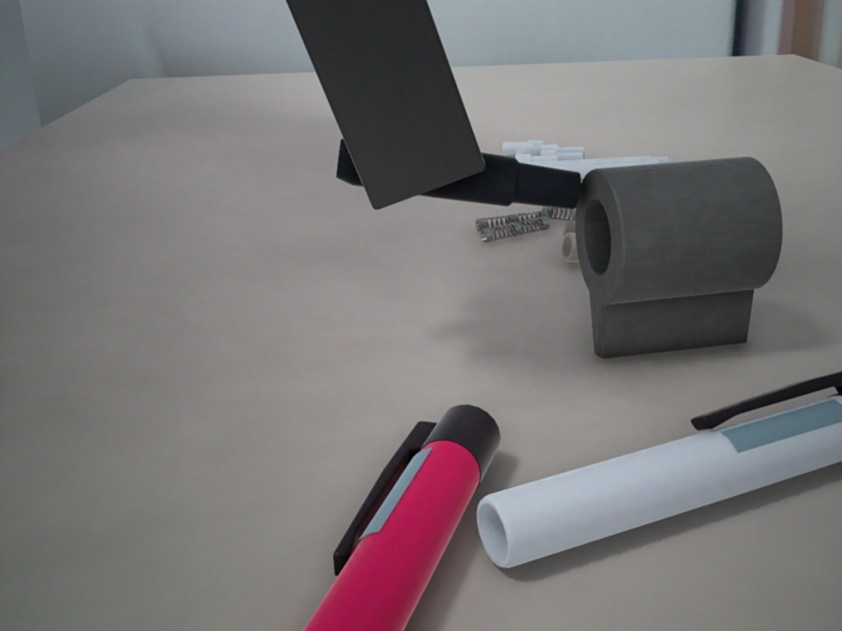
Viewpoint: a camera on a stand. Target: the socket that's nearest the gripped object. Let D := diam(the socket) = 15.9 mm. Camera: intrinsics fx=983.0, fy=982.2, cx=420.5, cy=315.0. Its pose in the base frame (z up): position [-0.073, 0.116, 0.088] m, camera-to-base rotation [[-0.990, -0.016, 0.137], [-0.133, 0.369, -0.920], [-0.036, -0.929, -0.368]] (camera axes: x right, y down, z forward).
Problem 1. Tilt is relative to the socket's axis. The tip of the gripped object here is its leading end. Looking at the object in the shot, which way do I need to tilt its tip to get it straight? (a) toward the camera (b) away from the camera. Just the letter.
b

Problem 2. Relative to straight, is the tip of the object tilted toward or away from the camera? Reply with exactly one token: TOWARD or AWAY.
TOWARD

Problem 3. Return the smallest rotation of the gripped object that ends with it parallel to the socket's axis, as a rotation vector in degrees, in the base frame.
[-3, 10, 7]

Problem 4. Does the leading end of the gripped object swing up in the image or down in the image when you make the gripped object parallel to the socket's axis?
Up

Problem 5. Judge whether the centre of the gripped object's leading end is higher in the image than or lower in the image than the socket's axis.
Higher

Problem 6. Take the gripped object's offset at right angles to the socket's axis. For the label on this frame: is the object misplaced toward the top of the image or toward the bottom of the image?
Top

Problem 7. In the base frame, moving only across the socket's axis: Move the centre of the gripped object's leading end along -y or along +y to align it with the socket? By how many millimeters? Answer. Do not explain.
+y, 7 mm

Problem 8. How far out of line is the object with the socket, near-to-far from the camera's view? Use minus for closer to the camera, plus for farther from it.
+5 mm

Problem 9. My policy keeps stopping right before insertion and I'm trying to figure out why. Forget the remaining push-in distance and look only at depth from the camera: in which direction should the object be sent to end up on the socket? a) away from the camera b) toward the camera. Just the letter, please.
b

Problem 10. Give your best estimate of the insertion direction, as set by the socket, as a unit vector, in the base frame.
[-0.95, -0.31, 0.00]

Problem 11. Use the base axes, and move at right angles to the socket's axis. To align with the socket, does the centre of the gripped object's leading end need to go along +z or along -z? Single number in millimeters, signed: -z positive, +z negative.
8
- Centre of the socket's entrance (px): (597, 237)
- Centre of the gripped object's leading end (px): (575, 190)
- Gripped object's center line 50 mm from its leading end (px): (340, 158)
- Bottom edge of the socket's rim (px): (599, 275)
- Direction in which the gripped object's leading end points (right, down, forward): [0.99, 0.12, 0.11]
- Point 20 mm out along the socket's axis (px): (504, 245)
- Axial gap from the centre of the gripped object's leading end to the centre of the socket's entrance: 2 mm
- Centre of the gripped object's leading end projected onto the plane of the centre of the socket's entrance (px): (585, 189)
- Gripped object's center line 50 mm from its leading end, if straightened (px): (340, 210)
